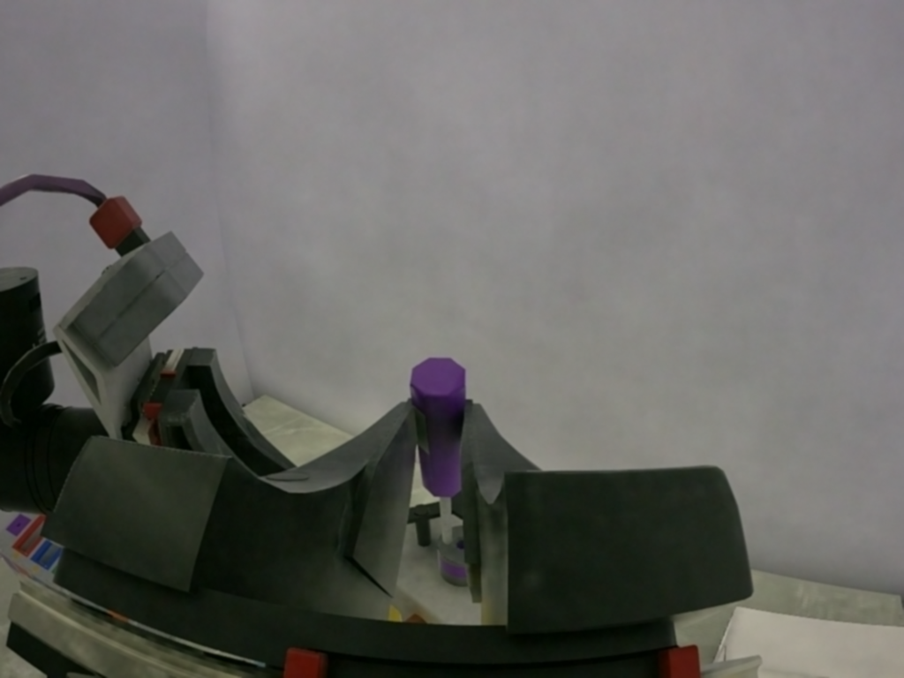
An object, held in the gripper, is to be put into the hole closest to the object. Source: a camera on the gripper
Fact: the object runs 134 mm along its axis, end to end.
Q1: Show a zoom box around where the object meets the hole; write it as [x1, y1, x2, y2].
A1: [410, 490, 510, 590]
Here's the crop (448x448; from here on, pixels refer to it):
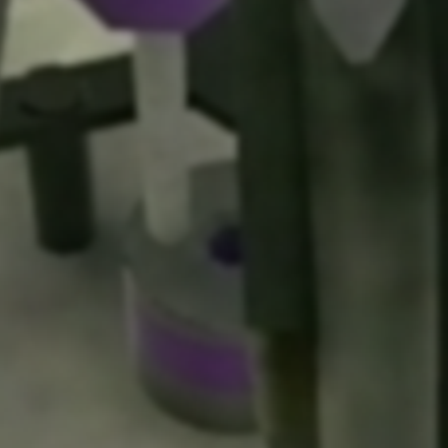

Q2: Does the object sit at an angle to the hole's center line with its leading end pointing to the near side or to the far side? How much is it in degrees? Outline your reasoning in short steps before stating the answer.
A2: If it were straight, the object would be seen about 40° from end-on
It's seen about 22° from end-on
Its top leans 40 - 22 = 18° to the near side, so its leading end points to the far side
Answer: Far side, 18°

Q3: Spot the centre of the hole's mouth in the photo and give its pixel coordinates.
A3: (236, 239)

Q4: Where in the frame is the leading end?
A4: (169, 235)

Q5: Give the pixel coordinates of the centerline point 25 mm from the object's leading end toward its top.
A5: (164, 154)

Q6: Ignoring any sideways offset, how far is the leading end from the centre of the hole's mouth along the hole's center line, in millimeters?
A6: 2.2 mm

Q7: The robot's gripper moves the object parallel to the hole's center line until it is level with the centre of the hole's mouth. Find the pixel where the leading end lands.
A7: (169, 246)
